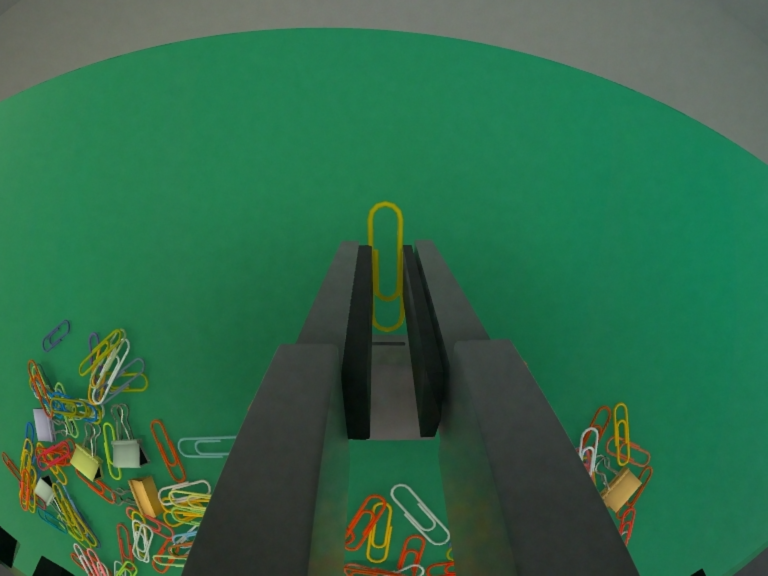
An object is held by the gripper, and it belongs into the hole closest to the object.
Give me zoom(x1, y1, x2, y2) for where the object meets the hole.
zoom(250, 180, 470, 400)
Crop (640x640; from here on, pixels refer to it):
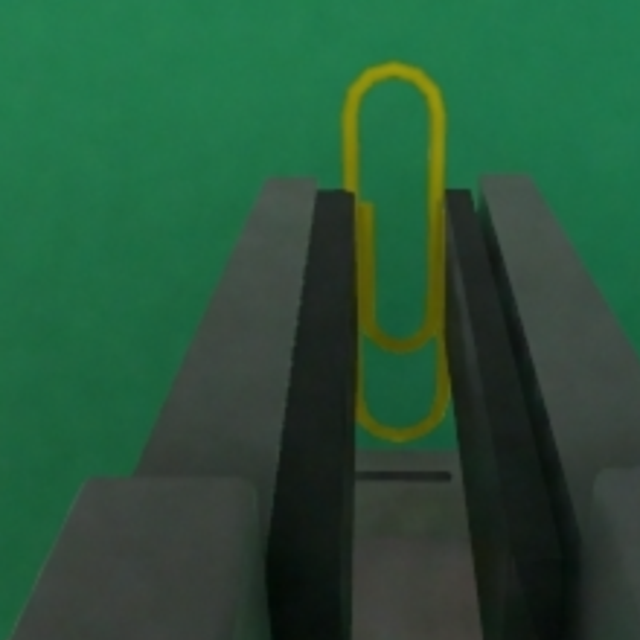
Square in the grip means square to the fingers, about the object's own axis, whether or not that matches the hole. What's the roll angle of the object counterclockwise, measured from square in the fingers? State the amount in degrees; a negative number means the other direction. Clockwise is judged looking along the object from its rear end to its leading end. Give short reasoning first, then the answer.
Across its leading end, its midline runs from (364, 441) to (432, 442)
Square in the fingers, that would run from (364, 442) to (432, 441)
So it's rolled about 2° clockwise
=> -2
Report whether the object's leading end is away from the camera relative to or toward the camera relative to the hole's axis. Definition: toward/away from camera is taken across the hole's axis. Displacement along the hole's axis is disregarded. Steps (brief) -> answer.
Leading end at (398, 441), hole at (401, 476)
Gap along the axis ≈ 5.3 mm
Pushed straight in, it lands at (397, 493)
Its miss has a component of 16.8 px toward the camera
Scale that way ≈ 6.02 px/mm
Offset = 16.8 / 6.02 = 2.8 mm
=> toward
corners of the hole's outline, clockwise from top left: (351, 470), (452, 471), (453, 481), (350, 481)
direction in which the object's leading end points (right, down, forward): [0.00, 0.91, 0.41]
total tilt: 1°
